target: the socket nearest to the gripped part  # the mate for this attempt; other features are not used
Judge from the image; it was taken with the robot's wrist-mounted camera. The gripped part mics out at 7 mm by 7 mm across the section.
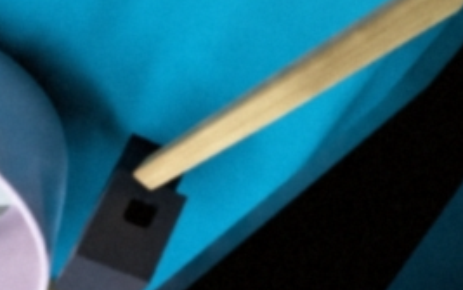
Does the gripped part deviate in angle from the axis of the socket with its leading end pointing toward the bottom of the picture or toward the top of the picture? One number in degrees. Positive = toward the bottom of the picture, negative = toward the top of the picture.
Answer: -12
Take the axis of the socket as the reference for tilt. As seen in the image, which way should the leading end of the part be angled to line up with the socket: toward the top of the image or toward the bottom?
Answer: bottom
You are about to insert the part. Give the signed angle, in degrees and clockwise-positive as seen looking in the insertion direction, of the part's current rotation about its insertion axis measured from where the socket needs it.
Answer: +15°
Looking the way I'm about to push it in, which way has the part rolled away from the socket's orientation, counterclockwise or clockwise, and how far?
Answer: Clockwise, 15°.
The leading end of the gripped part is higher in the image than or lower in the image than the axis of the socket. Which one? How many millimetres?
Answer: 8.7 mm higher
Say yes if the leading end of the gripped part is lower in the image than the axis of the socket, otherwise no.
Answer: no
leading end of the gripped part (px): (149, 173)
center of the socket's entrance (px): (141, 211)
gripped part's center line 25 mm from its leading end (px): (170, 160)
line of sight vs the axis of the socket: 20°
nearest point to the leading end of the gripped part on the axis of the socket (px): (146, 204)
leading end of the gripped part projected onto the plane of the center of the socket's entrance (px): (144, 180)
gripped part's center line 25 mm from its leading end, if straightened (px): (173, 140)
